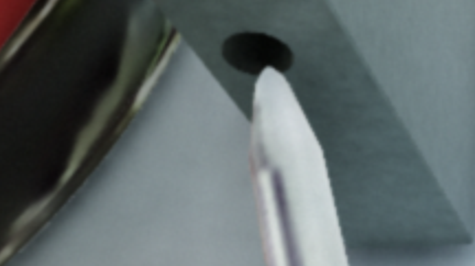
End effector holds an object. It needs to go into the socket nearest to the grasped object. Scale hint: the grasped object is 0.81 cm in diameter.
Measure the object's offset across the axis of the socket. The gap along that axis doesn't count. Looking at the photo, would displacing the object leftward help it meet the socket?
Yes
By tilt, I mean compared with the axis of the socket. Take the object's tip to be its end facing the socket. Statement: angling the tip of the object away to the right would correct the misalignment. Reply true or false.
true
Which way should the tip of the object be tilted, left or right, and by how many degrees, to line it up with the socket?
Right, 16 degrees
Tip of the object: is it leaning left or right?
Left.
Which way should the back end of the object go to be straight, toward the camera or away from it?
Away from the camera, by 10°.
